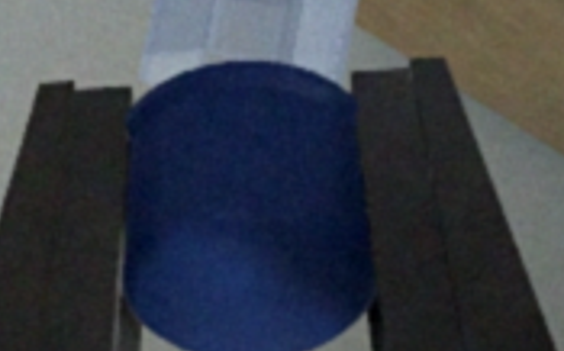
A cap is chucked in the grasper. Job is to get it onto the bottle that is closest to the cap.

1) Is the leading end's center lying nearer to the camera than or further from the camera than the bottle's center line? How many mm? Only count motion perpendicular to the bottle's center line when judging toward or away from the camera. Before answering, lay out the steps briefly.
Leading end at (244, 155), bottle at (235, 87)
Gap along the axis ≈ 9.1 mm
Pushed straight on, it lands at (258, 89)
Its miss has a component of 2.5 px nearer to the camera
Scale that way ≈ 2.29 px/mm
Offset = 2.5 / 2.29 = 1.1 mm
Answer: Nearer, 1.1 mm
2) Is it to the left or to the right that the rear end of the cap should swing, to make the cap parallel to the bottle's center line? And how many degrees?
Left, 10°
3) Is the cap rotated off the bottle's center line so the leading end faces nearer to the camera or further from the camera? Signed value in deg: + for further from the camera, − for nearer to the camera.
29
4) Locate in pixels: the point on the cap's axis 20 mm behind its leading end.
(249, 277)
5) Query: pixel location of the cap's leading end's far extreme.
(238, 238)
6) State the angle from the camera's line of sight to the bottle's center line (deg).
73°
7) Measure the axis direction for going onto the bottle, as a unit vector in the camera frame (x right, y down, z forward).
[0.20, -0.95, 0.25]
